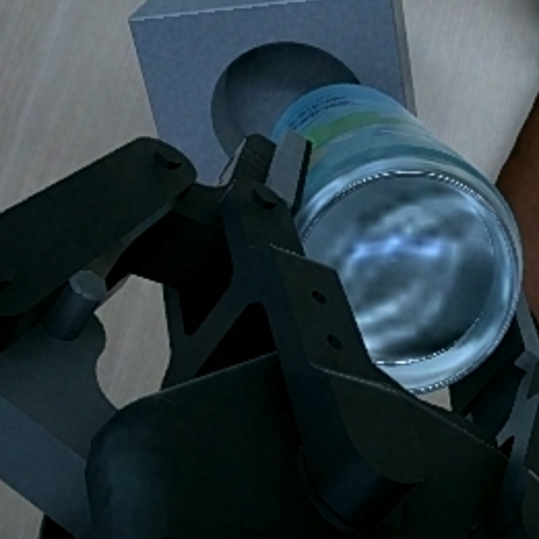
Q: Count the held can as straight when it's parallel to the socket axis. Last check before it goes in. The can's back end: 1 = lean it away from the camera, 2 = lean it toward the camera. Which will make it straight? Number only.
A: 1

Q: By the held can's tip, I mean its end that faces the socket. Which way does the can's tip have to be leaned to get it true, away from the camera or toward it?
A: Toward

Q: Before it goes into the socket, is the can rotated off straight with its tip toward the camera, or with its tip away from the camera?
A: It's rotated with its tip away from the camera.

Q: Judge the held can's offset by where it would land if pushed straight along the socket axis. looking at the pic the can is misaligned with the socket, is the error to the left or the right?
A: to the right

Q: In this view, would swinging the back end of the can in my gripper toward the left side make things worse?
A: No

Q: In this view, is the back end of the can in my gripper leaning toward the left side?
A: No
